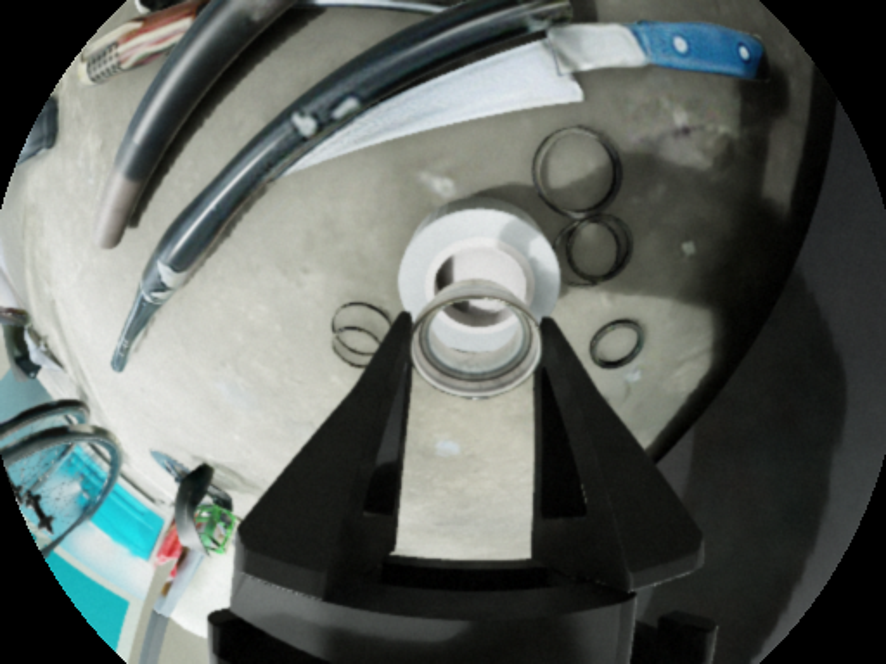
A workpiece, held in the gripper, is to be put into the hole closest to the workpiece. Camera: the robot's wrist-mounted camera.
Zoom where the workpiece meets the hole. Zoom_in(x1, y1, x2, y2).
zoom_in(330, 180, 570, 420)
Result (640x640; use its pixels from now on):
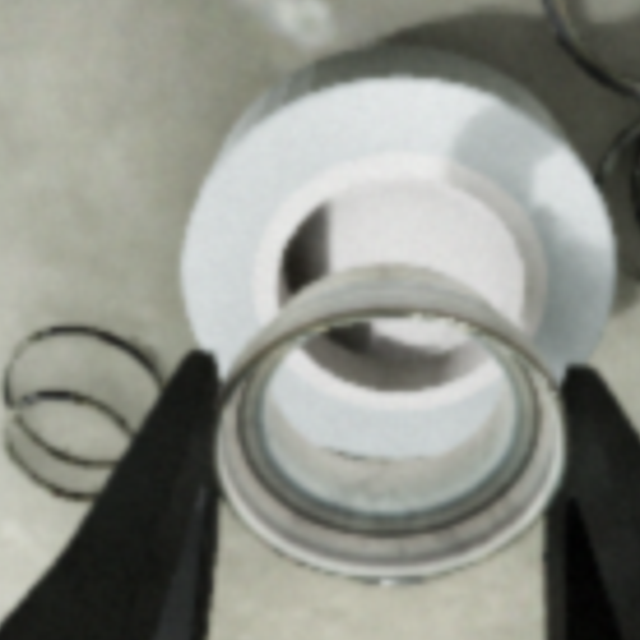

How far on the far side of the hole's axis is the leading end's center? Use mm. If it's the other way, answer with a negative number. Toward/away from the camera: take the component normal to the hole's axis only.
-5.2

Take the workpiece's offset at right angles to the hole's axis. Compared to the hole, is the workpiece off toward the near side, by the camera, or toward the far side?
Toward the near side, 5.2 mm.

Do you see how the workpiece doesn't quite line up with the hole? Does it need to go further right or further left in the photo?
It needs to go further right.
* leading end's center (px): (387, 375)
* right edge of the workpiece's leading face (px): (516, 372)
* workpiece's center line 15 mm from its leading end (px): (389, 450)
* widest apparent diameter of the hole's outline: 247 px
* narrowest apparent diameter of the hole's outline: 214 px
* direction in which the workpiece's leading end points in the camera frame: [0.06, -0.61, 0.79]
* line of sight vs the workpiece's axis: 36°
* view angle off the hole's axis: 29°
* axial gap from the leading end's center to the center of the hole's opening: 31.5 mm
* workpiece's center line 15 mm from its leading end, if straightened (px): (388, 449)
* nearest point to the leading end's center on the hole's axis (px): (405, 407)
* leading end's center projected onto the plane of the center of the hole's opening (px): (385, 265)
